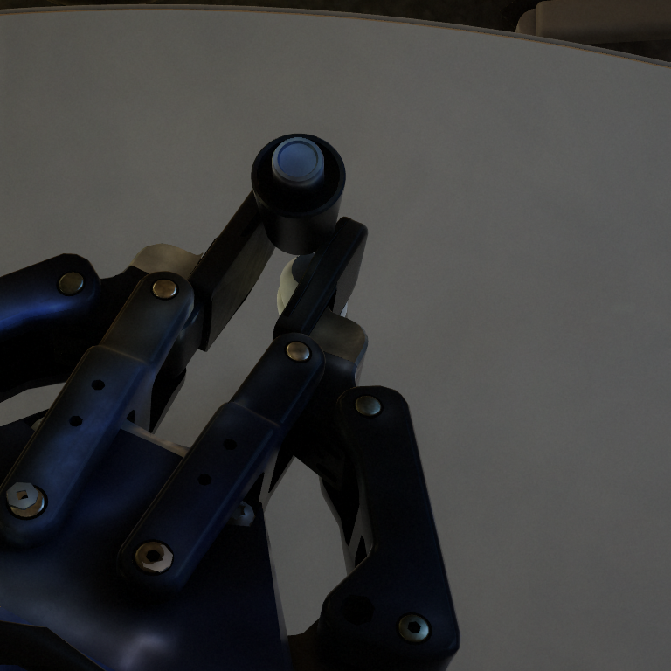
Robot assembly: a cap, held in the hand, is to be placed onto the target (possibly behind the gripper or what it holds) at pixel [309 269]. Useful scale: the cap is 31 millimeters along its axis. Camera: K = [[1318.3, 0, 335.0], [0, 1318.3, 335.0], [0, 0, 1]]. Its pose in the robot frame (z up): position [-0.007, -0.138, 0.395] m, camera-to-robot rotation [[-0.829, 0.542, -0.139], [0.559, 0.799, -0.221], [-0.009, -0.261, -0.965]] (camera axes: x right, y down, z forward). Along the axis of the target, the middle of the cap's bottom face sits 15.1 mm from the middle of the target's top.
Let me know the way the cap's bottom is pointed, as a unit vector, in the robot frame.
[0.06, 0.05, -1.00]
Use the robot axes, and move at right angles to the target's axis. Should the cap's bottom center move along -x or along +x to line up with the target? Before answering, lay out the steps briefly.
Move right ≈ 1.0 mm, along [-0.88, 0.48, 0.00]
Move to the far side ≈ -5.6 mm, along [-0.48, -0.88, 0.00]
x: 1.0 × -0.88 + -5.6 × -0.48 = 1.8 mm
Answer: +x
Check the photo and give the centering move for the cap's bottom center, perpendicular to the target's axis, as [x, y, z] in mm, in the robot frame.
[1.8, 5.4, 0.0]
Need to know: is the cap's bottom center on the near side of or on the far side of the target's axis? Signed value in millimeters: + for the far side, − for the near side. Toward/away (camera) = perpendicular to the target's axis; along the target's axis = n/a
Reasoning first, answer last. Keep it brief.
Bottom at [300, 224], target at [309, 269]
Gap along the axis ≈ 15.1 mm
Pushed straight on, it lands at [302, 246]
Its miss has a component of 23.5 px to the far side
Scale that way ≈ 4.18 px/mm
Offset = 23.5 / 4.18 = 5.6 mm
Answer: 5.6
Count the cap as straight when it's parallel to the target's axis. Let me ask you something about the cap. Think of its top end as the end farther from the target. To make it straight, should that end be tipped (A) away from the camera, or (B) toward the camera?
B
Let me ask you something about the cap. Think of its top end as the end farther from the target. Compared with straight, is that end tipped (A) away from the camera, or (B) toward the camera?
A
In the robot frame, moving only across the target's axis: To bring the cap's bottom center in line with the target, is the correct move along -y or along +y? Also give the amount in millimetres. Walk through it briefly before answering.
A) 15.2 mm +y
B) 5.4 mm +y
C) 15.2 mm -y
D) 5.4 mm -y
Move right ≈ 1.0 mm, along [-0.88, 0.48, 0.00]
Move to the far side ≈ -5.6 mm, along [-0.48, -0.88, 0.00]
y: 1.0 × 0.48 + -5.6 × -0.88 = 5.4 mm
Answer: B
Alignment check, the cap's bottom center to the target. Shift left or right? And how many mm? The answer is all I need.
Right, 1.0 mm
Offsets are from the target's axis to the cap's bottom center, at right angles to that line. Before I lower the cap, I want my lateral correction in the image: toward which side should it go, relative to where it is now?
The right.
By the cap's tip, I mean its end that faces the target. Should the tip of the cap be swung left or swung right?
It should be swung right.
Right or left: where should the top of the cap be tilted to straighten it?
left
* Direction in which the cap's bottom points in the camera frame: [-0.01, 0.34, 0.94]
